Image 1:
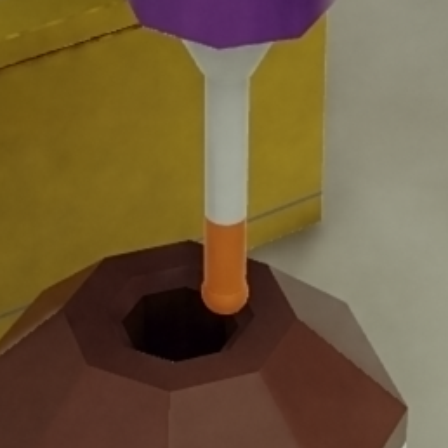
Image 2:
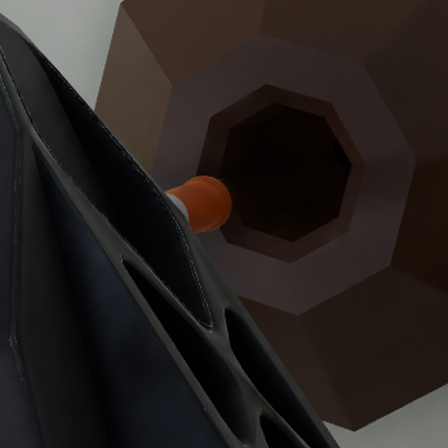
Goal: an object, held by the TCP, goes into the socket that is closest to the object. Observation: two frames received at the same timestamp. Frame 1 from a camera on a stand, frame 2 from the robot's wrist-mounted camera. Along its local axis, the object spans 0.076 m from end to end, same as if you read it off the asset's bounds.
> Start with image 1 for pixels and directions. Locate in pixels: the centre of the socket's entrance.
(179, 312)

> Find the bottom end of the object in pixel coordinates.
(224, 309)

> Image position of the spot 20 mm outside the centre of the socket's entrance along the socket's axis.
(174, 152)

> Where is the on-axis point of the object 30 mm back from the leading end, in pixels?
(227, 51)

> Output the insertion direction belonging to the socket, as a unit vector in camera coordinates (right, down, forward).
[-0.07, 0.72, 0.69]

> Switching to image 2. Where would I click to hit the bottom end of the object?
(212, 200)

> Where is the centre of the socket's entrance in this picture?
(278, 173)

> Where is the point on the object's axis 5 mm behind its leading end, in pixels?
(193, 207)

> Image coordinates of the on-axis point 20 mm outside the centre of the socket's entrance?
(201, 193)

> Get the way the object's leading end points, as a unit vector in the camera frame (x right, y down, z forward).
[0.39, 0.02, 0.92]

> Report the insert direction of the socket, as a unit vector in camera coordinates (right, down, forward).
[0.40, 0.05, 0.91]

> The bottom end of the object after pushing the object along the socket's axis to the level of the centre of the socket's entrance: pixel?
(223, 197)

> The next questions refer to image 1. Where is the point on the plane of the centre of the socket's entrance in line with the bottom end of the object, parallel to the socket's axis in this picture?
(225, 331)

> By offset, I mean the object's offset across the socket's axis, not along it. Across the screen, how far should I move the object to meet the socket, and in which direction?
4.5 mm to the left

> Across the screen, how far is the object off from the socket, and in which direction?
4.5 mm to the right

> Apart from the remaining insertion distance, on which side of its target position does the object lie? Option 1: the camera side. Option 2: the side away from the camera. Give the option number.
1

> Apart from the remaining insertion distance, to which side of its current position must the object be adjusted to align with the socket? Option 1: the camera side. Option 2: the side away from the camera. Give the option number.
2

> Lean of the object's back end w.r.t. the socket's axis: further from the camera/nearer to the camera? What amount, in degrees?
Further, 1°

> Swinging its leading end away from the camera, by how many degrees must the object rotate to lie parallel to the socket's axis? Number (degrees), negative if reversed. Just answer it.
+1

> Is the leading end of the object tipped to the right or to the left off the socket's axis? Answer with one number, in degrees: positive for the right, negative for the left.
-1

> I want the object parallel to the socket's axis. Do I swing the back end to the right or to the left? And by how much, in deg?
Left, 1°
